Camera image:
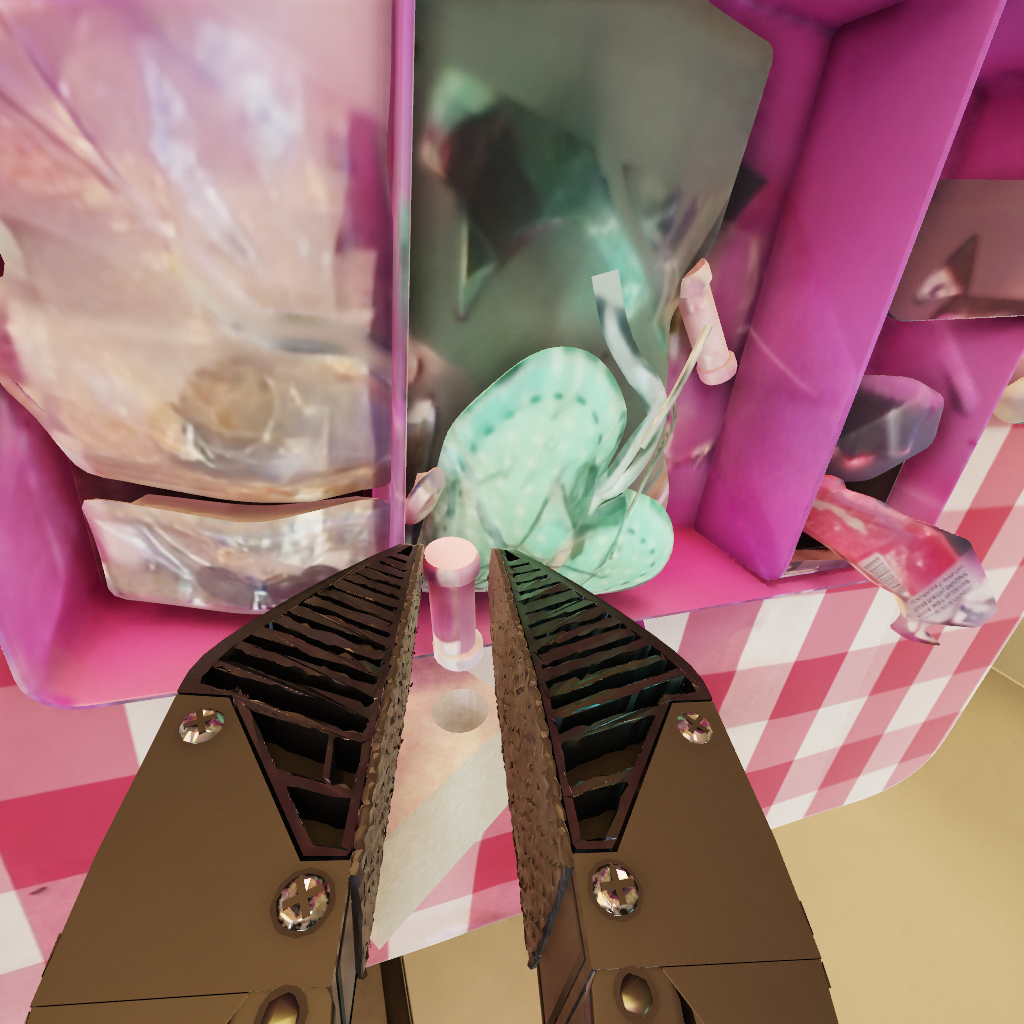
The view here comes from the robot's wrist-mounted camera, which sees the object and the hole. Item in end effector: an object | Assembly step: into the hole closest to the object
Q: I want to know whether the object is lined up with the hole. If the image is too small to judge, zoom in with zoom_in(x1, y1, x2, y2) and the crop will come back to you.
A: zoom_in(300, 430, 630, 760)
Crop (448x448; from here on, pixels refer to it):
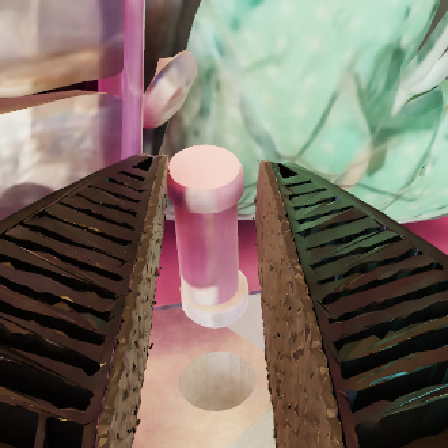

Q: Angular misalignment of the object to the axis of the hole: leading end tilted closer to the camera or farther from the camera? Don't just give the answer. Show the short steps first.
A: If it were straight, the object would be seen about 48° from end-on
It's seen about 40° from end-on
Its tail end leans 48 - 40 = 8° closer to the camera, so its leading end points farther from the camera
Answer: Farther

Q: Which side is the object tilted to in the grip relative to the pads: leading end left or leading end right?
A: Right

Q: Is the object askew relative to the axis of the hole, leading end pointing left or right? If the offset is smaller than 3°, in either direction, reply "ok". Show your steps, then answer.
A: Leading end at [215, 303]
30 mm back along its center line: [214, 181]
If it were straight, that would be at [210, 167]
The difference has a component of 3.3 px right
At about 6.03 px/mm, that's 3.3 / 6.03 = 0.5 mm
Its tail end leans asin(0.5 / 30) = 1° that way, so its leading end points left
Answer: ok
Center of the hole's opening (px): [217, 379]
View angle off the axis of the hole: 43°
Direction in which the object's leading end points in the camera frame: [-0.05, 0.82, 0.57]
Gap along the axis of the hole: 19.5 mm
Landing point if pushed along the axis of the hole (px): [217, 378]
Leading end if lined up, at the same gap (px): [215, 305]
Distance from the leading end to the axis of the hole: 0.4 mm
